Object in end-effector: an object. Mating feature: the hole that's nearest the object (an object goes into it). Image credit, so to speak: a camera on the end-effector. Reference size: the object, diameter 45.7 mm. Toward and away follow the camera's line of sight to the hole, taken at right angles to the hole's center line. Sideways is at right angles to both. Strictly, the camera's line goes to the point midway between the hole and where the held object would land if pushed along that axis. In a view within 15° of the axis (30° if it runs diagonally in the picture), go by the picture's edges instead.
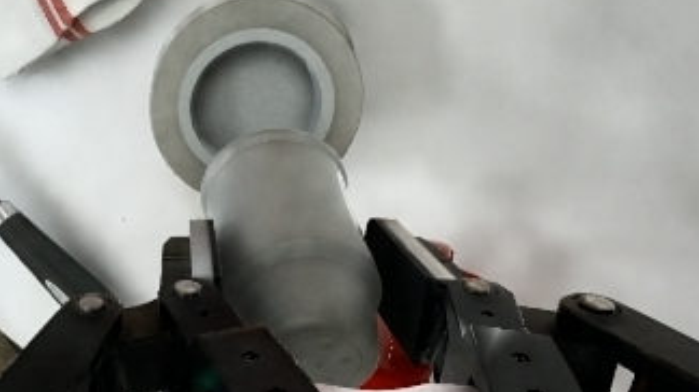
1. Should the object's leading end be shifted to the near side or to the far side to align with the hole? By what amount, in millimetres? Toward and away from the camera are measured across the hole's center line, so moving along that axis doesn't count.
18 mm to the near side

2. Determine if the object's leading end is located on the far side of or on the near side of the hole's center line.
Far side

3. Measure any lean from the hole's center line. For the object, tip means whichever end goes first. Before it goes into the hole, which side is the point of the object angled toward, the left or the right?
It's angled toward the right.

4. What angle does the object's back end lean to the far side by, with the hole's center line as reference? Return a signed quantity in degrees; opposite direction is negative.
10

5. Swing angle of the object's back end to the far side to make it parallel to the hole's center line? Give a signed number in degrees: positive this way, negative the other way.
-10
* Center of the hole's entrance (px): [255, 107]
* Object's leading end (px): [272, 190]
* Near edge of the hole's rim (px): [226, 49]
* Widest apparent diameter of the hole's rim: 134 px
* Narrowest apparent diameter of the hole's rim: 125 px
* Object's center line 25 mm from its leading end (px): [284, 237]
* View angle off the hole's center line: 16°

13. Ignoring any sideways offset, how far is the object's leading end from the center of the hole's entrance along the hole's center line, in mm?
Can't tell exactly at this size: about 10 to 33 mm. A closer look would settle it.
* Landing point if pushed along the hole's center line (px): [258, 160]
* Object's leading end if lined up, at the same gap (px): [269, 130]
